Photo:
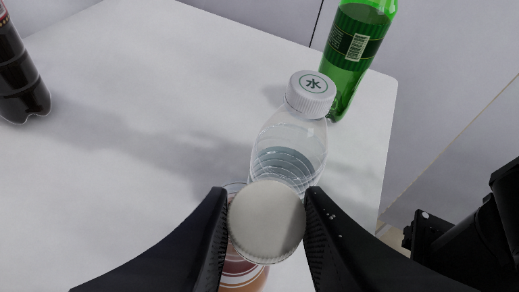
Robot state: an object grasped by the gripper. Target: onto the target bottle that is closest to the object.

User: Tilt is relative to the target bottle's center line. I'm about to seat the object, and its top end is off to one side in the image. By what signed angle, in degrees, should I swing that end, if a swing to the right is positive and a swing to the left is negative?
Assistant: 4°

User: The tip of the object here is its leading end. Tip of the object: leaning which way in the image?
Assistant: Right

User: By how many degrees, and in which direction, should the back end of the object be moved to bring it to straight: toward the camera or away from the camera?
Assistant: 11°, away from the camera

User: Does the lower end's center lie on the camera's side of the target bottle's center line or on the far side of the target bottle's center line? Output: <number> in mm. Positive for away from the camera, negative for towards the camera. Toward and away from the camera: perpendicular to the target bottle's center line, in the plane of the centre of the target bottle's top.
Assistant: -14
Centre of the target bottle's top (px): (241, 199)
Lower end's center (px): (265, 226)
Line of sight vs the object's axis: 15°
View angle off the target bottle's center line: 30°
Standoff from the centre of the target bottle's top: 7 mm
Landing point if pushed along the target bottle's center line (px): (262, 233)
